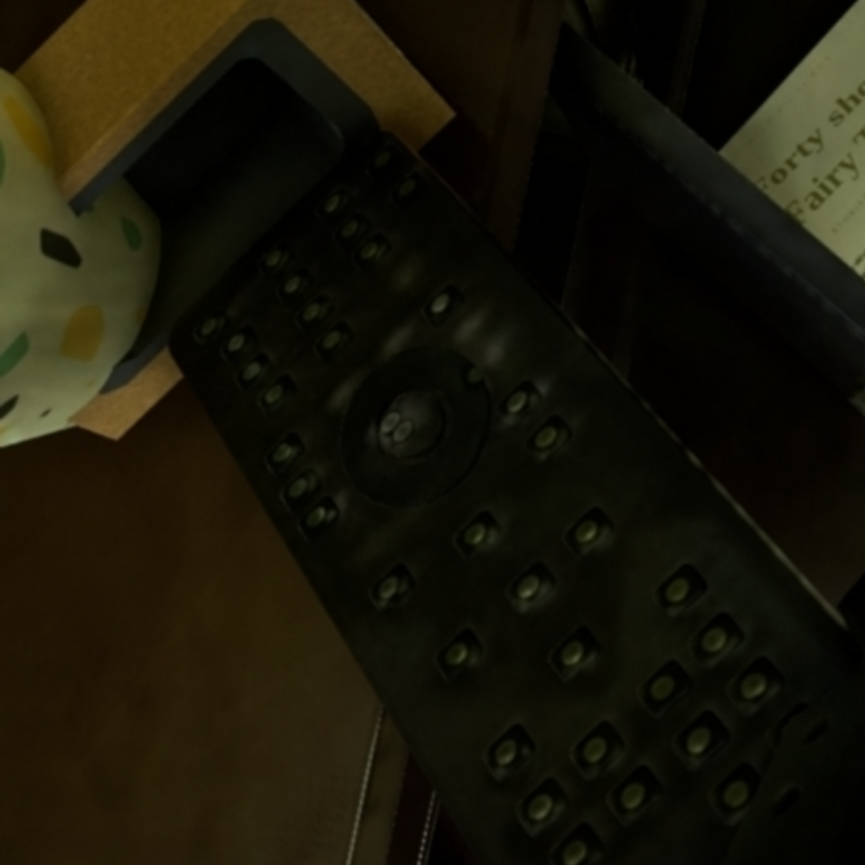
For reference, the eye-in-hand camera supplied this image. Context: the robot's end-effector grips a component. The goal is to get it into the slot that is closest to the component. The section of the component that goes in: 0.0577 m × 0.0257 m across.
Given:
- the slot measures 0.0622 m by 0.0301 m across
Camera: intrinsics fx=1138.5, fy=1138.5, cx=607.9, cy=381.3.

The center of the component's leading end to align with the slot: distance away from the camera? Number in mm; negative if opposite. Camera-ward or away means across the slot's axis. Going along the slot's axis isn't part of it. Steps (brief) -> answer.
Leading end at (305, 254), slot at (179, 223)
Gap along the axis ≈ 2.4 mm
Pushed straight in, it lands at (300, 246)
Its miss has a component of 81.5 px further from the camera
Scale that way ≈ 4.11 px/mm
Offset = 81.5 / 4.11 = 19.8 mm
Answer: -19.8
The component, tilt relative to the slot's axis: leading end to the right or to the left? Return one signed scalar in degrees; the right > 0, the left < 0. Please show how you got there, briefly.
Leading end at (305, 254)
50 mm back along its center line: (437, 428)
If it were straight, that would be at (432, 432)
The difference has a component of 6.1 px to the right
At about 5.99 px/mm, that's 6.1 / 5.99 = 1.0 mm
Its rear end leans asin(1.0 / 50) = 1° that way, so its leading end points to the left
Answer: -1
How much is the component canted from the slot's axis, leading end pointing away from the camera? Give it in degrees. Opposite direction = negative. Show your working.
Leading end at (305, 254)
50 mm back along its center line: (437, 428)
If it were straight, that would be at (432, 432)
The difference has a component of 0.2 px nearer to the camera
At about 3.29 px/mm, that's 0.2 / 3.29 = 0.1 mm
Its rear end leans asin(0.1 / 50) = 0° that way
Answer: 0
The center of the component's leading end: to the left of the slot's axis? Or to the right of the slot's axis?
right
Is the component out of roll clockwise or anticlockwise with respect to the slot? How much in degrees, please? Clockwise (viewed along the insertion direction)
clockwise, 1 deg
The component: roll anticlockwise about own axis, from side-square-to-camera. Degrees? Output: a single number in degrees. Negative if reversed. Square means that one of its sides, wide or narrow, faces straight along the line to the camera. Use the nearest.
12
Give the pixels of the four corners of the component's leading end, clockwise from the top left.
(162, 326), (373, 124), (437, 187), (245, 371)
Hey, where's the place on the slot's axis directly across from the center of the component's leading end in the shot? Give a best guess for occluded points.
(184, 232)
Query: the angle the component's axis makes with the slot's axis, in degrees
1 deg
